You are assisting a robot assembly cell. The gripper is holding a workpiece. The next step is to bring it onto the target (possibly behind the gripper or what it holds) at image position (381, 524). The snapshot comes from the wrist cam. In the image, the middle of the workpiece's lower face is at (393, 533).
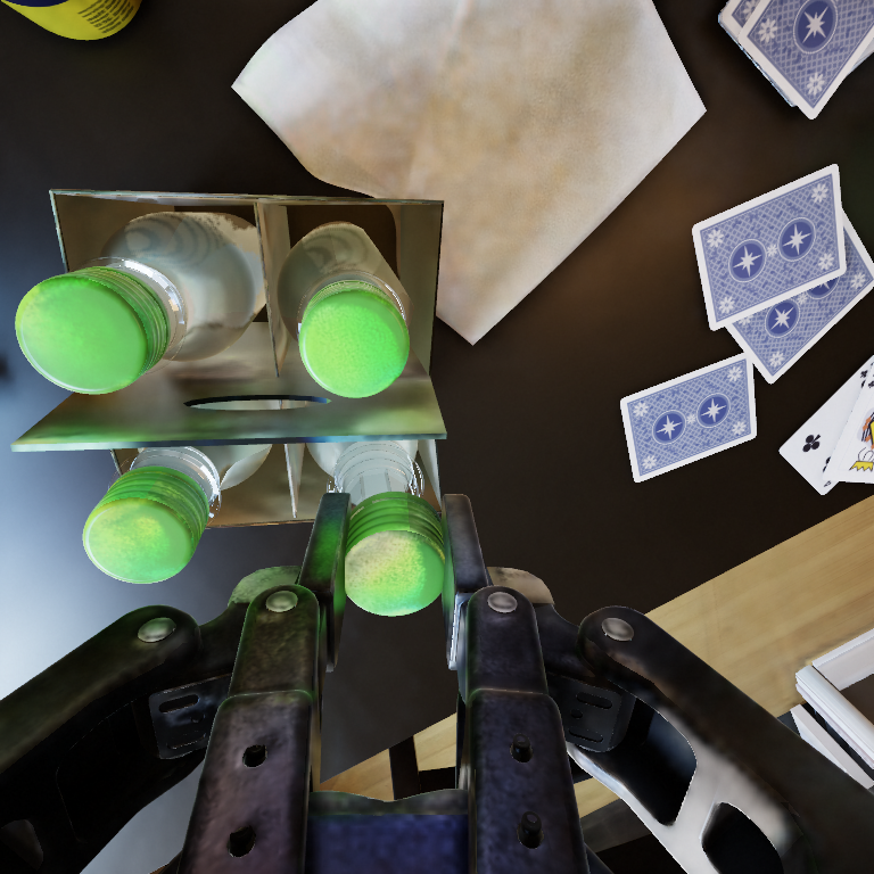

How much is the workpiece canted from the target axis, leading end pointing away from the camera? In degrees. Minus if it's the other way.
-1
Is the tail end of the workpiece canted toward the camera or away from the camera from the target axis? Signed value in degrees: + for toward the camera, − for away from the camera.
-1
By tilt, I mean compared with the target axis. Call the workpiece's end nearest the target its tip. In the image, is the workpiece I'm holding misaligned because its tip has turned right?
Yes
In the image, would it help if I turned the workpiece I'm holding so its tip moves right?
No
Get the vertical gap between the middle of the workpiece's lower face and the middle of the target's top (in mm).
4.9 mm
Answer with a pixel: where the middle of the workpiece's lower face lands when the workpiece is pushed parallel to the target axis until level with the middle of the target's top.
(391, 523)
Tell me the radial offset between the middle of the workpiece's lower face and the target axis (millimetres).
2.7 mm
